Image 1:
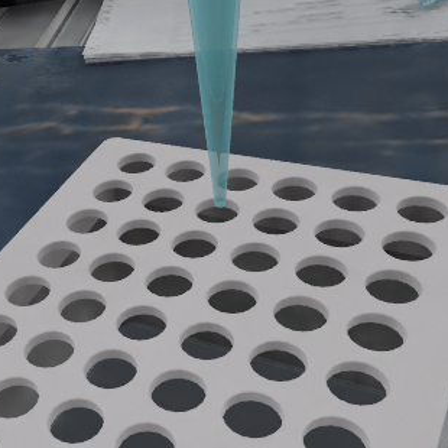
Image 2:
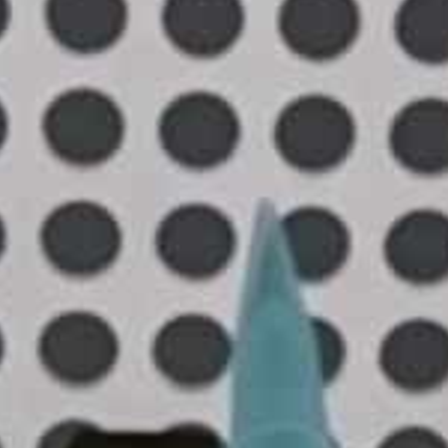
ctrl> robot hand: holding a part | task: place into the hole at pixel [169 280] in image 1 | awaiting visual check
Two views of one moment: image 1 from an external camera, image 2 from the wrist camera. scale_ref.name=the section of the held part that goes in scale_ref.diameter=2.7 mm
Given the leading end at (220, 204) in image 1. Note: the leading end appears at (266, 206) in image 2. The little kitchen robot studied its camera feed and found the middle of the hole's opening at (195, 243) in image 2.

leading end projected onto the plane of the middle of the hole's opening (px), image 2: (261, 174)
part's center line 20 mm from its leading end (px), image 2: (271, 290)
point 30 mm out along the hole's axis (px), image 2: (198, 346)
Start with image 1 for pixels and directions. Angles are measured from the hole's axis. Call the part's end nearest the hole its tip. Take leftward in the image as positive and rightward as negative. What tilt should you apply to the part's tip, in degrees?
2°
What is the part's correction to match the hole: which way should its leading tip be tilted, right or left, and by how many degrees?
Left, 2 degrees
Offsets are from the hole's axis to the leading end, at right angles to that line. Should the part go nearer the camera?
Yes
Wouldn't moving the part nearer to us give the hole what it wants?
Yes
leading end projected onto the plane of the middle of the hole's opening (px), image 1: (218, 263)
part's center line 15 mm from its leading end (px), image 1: (217, 116)
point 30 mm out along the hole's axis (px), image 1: (162, 107)
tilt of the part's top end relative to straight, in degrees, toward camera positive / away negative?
+4°
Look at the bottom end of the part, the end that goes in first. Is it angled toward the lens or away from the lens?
away
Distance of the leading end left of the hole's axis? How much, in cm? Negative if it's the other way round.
-0.8
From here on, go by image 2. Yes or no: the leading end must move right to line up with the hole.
no
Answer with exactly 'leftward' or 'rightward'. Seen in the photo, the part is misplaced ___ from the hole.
rightward
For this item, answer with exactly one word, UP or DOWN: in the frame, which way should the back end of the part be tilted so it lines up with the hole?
UP
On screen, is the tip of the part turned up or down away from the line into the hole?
up
